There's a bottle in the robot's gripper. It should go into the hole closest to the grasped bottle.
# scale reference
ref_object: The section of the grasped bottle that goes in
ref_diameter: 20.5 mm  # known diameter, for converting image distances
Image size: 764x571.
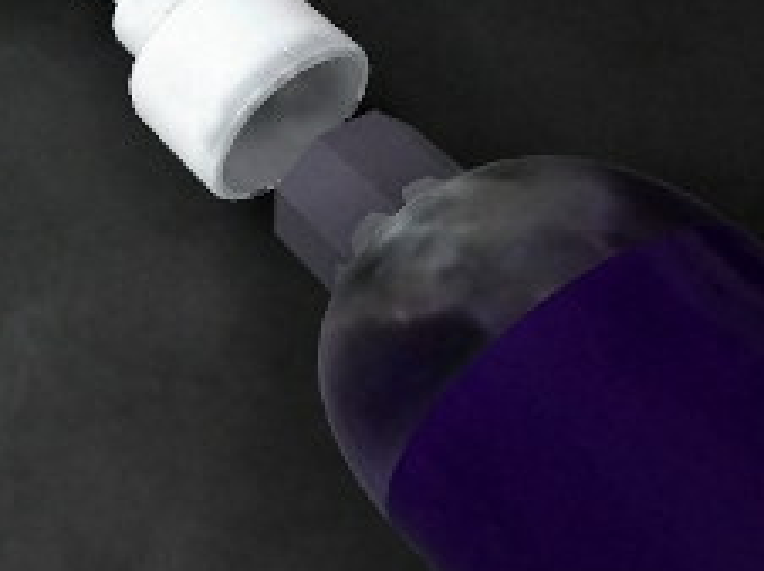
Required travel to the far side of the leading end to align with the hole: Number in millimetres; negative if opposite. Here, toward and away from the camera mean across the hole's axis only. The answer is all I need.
-1.8

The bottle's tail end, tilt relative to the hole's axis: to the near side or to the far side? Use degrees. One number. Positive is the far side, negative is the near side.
-12.8

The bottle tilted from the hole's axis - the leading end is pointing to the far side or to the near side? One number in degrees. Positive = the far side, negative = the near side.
+12.8

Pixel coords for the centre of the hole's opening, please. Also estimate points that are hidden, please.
[291, 127]

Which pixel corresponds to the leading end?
[342, 180]

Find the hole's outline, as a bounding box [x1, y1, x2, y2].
[221, 57, 360, 191]

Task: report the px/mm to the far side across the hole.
3.1

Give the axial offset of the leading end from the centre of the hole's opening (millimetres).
9.6 mm

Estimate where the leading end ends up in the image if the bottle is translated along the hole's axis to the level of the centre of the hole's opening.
[293, 134]
